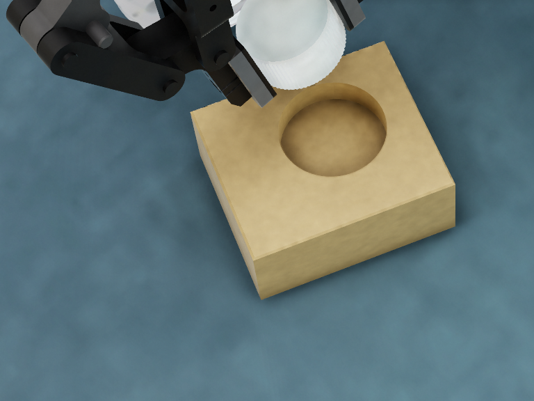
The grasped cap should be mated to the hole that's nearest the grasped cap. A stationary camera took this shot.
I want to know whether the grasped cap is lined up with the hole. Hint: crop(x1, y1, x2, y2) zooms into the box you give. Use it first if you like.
crop(160, 0, 410, 250)
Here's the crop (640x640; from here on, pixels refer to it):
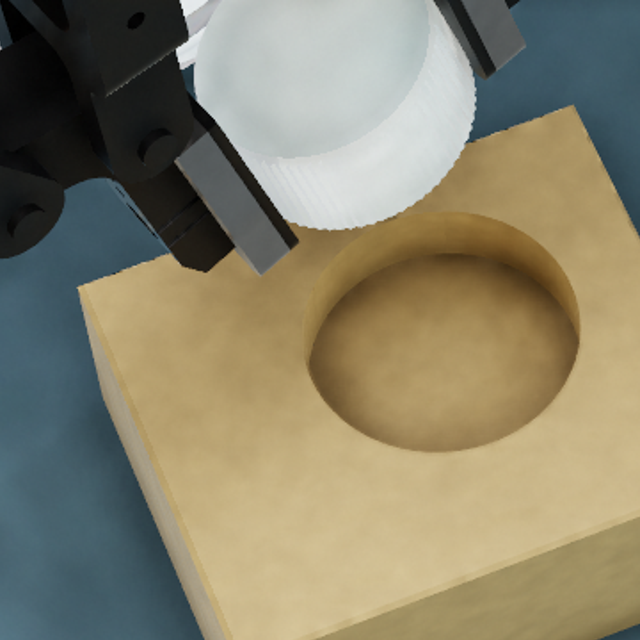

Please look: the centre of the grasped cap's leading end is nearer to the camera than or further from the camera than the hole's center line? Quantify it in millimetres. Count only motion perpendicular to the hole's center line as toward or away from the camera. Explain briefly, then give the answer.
Bottom at (354, 118), hole at (440, 330)
Gap along the axis ≈ 31.3 mm
Pushed straight in, it lands at (371, 246)
Its miss has a component of 90.9 px further from the camera
Scale that way ≈ 6.44 px/mm
Offset = 90.9 / 6.44 = 14.1 mm
Final answer: Further, 14.1 mm

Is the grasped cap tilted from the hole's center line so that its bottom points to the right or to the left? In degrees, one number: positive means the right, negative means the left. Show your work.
Bottom at (354, 118)
10 mm back along its center line: (330, 79)
If it were straight, that would be at (349, 75)
The difference has a component of 19.3 px to the left
At about 7.9 px/mm, that's 19.3 / 7.9 = 2.4 mm
Its rear end leans asin(2.4 / 10) = 14° that way, so its bottom points to the right
Final answer: 14
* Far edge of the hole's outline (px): (426, 212)
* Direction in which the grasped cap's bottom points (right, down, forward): [0.32, 0.43, 0.84]
